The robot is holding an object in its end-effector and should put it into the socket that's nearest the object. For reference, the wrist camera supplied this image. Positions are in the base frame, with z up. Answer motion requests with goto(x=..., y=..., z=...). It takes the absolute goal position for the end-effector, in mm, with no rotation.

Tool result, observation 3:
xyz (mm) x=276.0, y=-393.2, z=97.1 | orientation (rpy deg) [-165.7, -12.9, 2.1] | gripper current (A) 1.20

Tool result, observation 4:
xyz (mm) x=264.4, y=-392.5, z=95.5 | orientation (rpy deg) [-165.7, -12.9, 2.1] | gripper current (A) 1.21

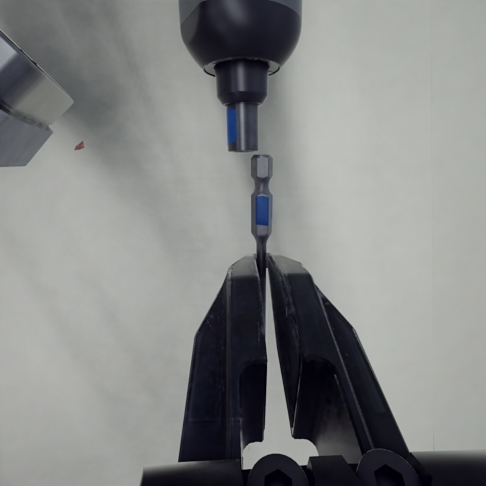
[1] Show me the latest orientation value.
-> [-165.7, -12.9, 2.1]
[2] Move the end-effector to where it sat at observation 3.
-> goto(x=276.0, y=-393.2, z=97.1)
